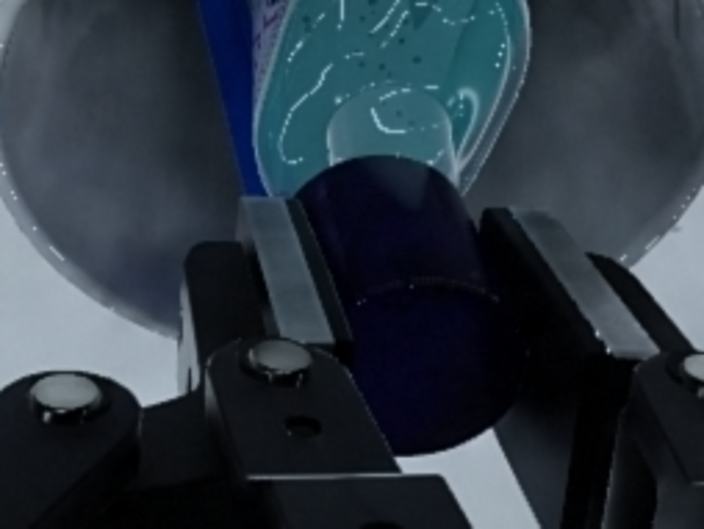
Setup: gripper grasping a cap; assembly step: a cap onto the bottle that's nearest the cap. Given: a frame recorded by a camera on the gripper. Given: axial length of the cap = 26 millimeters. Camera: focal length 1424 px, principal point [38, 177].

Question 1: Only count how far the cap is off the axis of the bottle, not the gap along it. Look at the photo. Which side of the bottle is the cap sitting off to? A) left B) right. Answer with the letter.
A
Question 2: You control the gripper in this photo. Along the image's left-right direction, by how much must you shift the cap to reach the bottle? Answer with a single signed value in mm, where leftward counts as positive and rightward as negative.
-3 mm
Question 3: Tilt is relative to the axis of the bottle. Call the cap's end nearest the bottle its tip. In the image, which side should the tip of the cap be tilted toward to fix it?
Right
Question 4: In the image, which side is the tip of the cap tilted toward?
Left
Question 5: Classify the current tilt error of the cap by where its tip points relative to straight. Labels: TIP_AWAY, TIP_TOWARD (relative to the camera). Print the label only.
TIP_AWAY
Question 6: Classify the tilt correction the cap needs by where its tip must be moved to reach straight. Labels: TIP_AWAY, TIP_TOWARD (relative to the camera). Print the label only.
TIP_TOWARD
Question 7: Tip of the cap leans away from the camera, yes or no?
Yes
